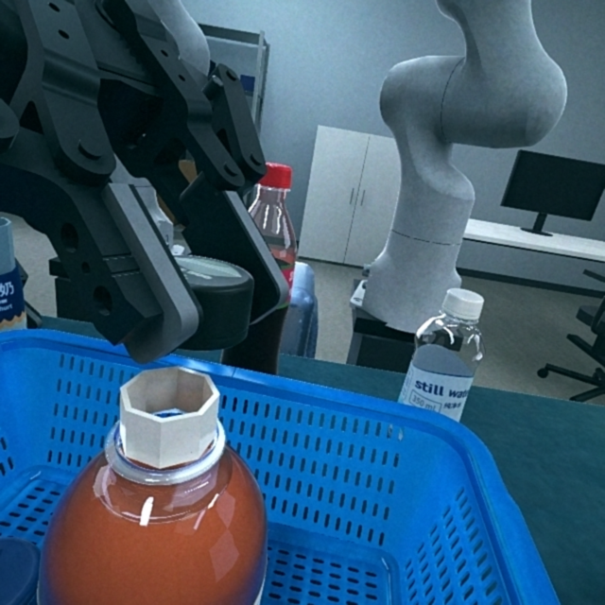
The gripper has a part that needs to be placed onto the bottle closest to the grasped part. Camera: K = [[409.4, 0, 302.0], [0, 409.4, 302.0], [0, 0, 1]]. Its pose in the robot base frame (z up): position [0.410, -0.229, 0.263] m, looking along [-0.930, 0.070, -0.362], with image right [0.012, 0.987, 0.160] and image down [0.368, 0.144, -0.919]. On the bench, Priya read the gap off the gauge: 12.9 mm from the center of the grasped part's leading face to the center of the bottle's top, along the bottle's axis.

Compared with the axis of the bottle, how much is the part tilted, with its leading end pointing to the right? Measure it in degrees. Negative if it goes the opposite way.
-3
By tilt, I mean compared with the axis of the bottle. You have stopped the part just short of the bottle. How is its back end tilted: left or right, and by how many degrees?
Right, 3°
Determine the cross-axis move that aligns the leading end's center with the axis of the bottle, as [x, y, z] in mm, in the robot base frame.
[13.4, -1.8, 0.0]
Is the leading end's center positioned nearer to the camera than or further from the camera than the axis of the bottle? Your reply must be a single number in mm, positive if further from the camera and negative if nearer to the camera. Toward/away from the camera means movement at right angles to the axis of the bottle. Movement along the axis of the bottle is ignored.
12.7
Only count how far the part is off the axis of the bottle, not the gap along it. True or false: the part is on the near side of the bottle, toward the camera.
False
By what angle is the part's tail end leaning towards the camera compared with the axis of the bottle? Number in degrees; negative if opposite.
-2
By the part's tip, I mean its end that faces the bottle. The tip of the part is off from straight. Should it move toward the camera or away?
away
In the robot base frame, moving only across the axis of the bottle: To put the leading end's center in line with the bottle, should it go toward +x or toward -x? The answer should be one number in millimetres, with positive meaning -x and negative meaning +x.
-13.4
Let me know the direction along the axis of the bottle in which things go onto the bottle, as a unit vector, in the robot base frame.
[0.00, 0.00, -1.00]
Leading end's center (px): (193,326)
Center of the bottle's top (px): (171,391)
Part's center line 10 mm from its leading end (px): (197,293)
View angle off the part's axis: 66°
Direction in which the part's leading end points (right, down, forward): [-0.20, 0.93, 0.31]
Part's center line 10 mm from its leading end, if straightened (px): (195,294)
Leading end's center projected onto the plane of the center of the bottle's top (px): (190,366)
